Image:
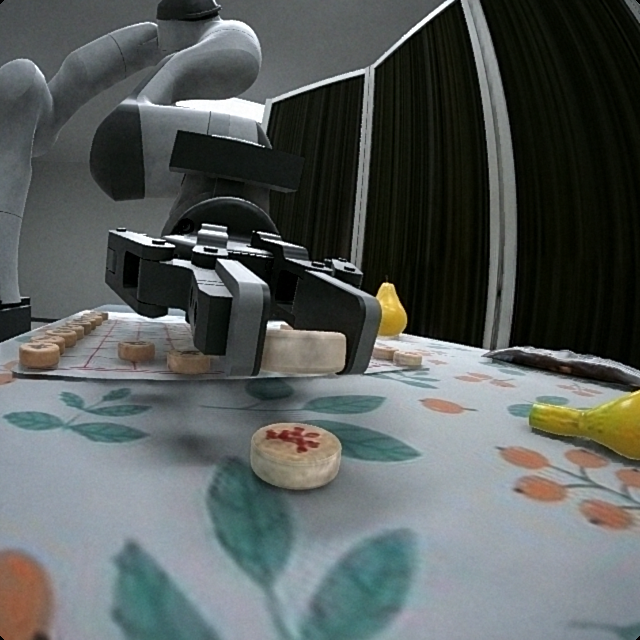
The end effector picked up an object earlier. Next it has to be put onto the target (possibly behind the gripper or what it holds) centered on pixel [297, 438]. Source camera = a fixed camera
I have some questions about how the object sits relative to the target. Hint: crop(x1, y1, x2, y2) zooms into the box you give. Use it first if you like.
crop(160, 270, 370, 480)
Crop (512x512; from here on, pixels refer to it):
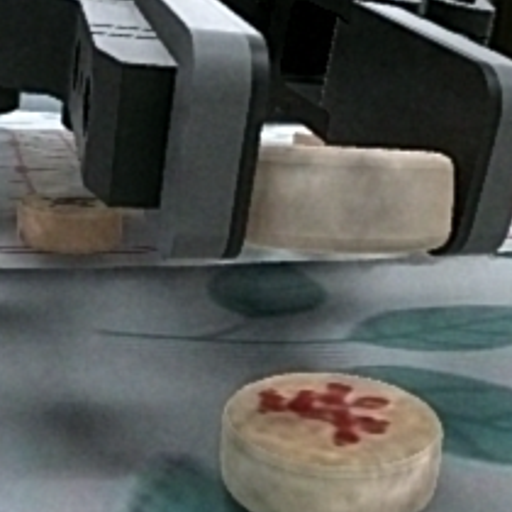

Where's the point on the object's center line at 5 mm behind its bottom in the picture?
(332, 192)

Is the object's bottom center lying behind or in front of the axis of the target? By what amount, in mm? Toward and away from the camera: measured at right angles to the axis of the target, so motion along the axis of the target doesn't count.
In front, 1 mm

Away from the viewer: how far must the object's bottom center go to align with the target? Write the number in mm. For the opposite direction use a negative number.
1

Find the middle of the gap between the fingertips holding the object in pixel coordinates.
(342, 146)

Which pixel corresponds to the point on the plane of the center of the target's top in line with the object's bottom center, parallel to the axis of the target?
(315, 413)

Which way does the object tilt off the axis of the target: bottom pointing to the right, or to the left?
Right

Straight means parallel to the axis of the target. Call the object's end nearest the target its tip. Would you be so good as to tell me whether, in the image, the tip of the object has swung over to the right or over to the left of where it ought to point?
It has swung 3° over to the right.

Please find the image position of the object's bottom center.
(330, 240)

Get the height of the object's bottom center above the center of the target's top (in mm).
20 mm

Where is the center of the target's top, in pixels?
(334, 411)

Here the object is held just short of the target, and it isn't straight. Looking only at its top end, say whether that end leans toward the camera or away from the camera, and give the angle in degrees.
Away from the camera, 7°
